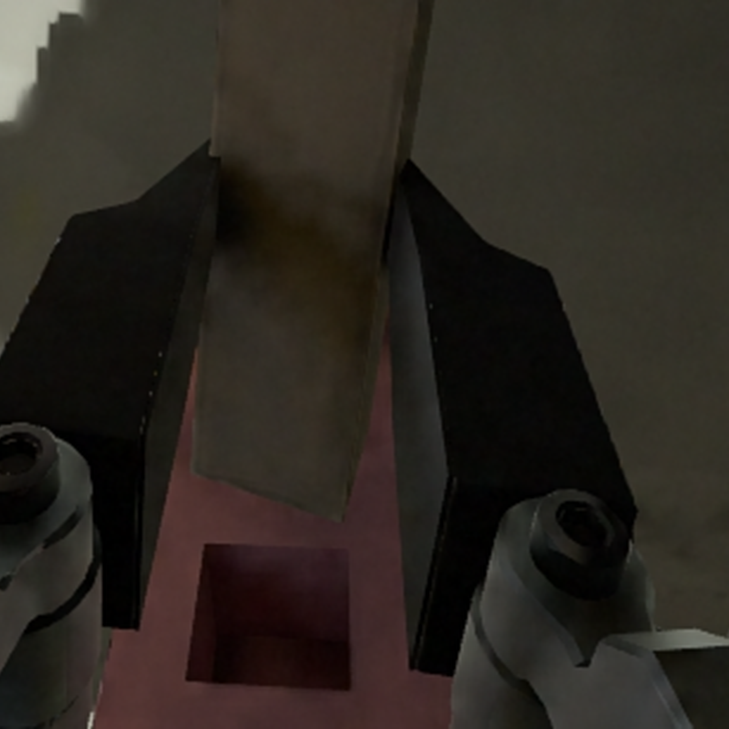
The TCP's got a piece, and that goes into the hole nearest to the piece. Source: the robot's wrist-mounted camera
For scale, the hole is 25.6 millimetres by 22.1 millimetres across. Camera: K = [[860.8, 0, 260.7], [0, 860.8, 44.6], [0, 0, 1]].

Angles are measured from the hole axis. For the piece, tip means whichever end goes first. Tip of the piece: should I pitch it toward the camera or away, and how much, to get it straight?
Away, 6°
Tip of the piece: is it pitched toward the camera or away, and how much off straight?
Toward, 6°
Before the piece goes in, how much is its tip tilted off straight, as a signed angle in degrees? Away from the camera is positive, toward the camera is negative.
-6°
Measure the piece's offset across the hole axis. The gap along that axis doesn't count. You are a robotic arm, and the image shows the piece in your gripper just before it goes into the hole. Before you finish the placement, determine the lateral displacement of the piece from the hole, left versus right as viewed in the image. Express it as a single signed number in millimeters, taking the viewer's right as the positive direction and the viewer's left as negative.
+3.8 mm
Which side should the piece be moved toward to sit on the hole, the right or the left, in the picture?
left
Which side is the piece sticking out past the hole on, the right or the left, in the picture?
right
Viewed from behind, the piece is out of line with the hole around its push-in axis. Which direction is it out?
Clockwise
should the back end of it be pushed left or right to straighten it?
left
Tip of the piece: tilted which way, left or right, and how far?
8° to the left
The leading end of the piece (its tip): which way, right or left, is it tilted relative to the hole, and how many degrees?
Left, 8°
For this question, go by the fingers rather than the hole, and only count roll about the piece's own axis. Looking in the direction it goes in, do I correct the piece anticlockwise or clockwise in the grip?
anticlockwise
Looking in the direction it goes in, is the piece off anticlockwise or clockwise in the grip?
clockwise
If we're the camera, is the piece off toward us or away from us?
away from us
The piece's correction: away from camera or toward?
Toward the camera.
